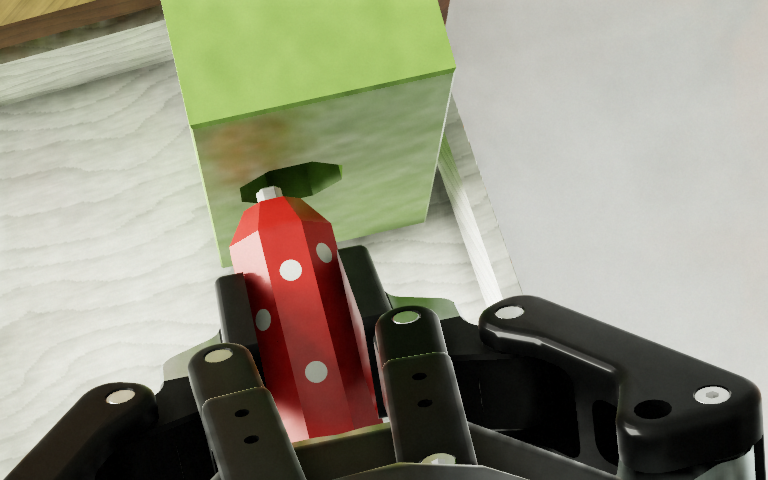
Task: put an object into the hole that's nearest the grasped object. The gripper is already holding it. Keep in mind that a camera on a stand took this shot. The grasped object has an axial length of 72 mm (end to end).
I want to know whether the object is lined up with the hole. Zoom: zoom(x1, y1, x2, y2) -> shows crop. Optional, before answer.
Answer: zoom(90, 90, 480, 480)
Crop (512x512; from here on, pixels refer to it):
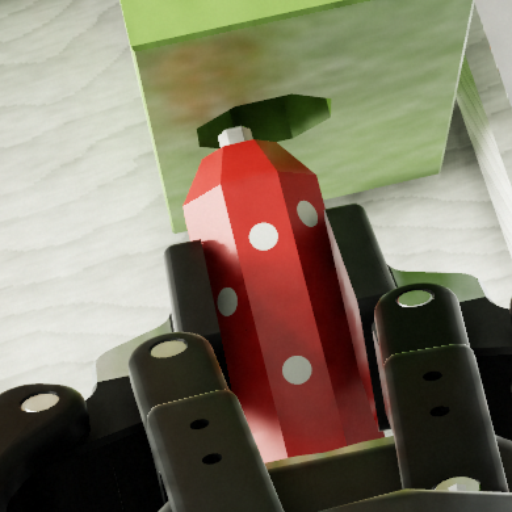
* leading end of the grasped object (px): [233, 132]
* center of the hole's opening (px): [264, 122]
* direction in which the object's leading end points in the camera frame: [-0.25, -0.92, 0.30]
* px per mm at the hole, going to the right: 6.0
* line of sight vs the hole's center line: 71.4 deg
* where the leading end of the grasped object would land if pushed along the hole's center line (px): [231, 124]
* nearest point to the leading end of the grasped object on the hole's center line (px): [266, 130]

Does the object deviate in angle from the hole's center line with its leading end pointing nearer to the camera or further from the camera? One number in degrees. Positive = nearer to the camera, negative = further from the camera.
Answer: -1.4

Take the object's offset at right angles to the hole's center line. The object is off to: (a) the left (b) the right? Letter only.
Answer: a

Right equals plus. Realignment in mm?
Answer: 5.3 mm

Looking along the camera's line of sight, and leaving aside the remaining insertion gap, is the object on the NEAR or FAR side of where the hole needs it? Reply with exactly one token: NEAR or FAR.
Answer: NEAR

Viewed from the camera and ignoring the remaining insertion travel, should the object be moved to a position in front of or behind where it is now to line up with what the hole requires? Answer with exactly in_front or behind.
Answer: behind
